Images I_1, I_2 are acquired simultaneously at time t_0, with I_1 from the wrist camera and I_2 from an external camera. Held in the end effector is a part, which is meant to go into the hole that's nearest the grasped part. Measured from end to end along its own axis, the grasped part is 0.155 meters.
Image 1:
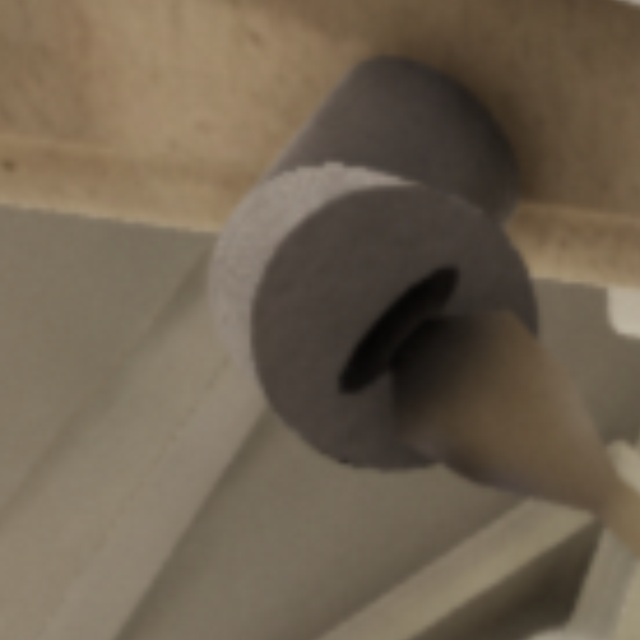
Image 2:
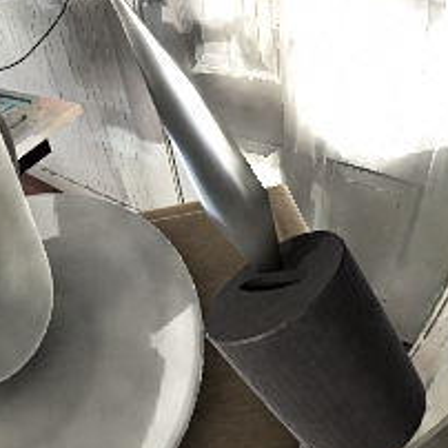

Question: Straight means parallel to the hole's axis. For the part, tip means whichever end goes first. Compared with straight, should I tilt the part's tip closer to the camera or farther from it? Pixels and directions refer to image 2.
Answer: Farther from the camera.
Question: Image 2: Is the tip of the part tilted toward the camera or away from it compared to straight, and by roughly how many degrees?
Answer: Toward the camera, 4°
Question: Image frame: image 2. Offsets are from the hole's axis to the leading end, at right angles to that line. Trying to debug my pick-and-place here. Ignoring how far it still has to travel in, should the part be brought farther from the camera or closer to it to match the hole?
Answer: Closer
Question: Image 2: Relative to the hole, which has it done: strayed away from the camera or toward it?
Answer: away
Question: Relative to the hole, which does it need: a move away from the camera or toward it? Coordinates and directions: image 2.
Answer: toward
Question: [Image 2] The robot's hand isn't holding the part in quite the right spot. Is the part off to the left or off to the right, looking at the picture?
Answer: It's off to the right.
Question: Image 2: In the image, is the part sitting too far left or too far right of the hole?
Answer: Right
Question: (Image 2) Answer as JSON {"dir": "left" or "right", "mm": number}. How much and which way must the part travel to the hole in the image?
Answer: {"dir": "left", "mm": 1}
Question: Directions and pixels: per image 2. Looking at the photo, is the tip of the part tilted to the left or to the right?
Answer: To the left.
